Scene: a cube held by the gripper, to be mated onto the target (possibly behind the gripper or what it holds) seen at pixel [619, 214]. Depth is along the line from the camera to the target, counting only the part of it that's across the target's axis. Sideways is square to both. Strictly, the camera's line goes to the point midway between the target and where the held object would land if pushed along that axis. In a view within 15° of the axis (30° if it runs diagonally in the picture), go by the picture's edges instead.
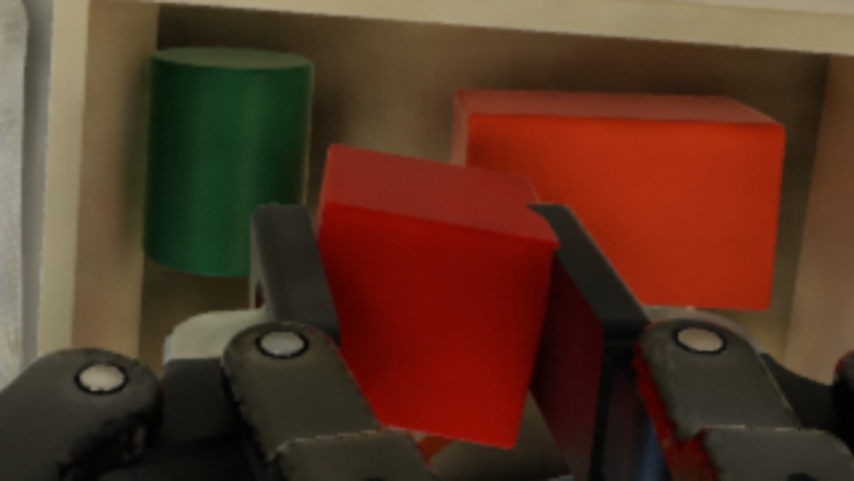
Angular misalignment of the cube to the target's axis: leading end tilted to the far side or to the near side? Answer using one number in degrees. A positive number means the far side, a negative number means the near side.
-4.1

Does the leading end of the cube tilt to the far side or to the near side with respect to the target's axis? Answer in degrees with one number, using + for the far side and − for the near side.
-4.1

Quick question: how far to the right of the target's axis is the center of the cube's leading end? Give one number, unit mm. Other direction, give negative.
-30

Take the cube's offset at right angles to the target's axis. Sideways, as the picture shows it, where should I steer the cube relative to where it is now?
Further right

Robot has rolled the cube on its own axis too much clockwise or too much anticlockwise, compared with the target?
clockwise

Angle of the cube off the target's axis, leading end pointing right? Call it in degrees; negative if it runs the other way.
2.1

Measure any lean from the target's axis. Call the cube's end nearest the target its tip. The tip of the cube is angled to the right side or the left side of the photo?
It is angled to the right side.

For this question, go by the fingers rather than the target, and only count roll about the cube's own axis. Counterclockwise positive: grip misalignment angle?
-7.9°

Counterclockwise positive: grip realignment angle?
+7.9°

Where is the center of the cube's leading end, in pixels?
[411, 249]

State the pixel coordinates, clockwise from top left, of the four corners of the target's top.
[468, 115], [789, 126], [772, 313], [459, 298]

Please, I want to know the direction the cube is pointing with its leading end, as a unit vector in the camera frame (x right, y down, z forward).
[0.11, -0.24, 0.97]

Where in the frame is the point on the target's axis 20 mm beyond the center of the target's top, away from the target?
[650, 250]

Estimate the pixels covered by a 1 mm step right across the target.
6.7
